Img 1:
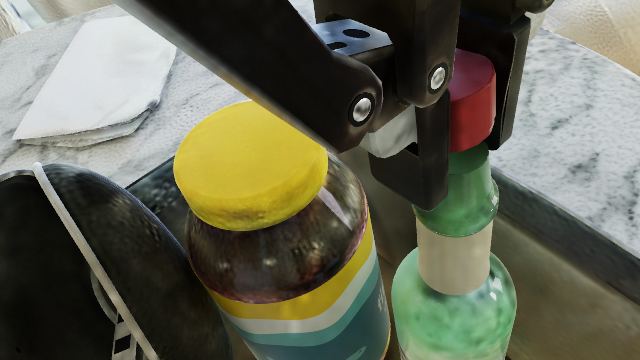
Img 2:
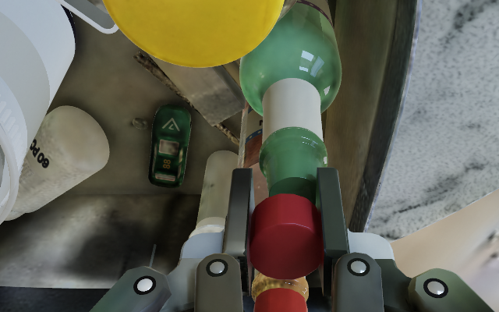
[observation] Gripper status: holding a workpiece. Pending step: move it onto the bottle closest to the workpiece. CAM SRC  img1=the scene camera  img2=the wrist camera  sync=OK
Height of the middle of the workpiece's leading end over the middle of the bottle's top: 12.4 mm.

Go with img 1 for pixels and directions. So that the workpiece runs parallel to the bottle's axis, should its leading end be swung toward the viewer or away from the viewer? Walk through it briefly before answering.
If it were straight, the workpiece would be seen about 48° from end-on
It's seen about 51° from end-on
Its back end leans 51 - 48 = 3° away from the viewer, so its leading end points toward the viewer
Final answer: away
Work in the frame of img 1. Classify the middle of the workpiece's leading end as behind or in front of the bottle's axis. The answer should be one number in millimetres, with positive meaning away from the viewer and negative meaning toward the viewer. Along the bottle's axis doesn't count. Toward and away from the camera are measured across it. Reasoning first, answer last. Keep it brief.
Img 1: leading end at (446, 123), bottle at (454, 150)
Img 2: leading end at (285, 221), bottle at (294, 196)
Let g be the gap along the axis, d the offset away from img 1's camera, and s the offset to the right in img 1
s ≈ -2.3 mm
In img 1 it looks 6.9 mm out along the axis: 0.7 g + 0.71 d + 0.01 s = 6.9
In img 2 it looks 8.1 mm out along the axis: 0.68 g - 0.42 d + 0.6 s = 8.1
Solving: g = 12.4 mm, d = -2.5 mm
Final answer: -2.5
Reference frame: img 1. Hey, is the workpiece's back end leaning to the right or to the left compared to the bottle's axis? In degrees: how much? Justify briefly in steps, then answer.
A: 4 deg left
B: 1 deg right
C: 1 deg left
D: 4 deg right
Leading end at (446, 123)
10 mm back along its center line: (443, 90)
If it were straight, that would be at (446, 91)
The difference has a component of 3.0 px to the left
At about 4.34 px/mm, that's 3.0 / 4.34 = 0.7 mm
Its back end leans asin(0.7 / 10) = 4° that way, so its leading end points to the right
Final answer: A
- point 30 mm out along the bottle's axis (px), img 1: (457, 58)
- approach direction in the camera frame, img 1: [0.19, 0.66, 0.73]
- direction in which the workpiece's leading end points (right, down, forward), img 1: [0.24, 0.70, 0.67]
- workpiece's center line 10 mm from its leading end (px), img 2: (286, 242)
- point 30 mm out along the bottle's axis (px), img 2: (297, 265)
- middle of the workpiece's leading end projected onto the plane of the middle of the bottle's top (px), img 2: (284, 195)
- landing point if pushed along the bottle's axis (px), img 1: (445, 156)
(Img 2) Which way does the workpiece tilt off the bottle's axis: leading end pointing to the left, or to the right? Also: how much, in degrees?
left, 1 deg
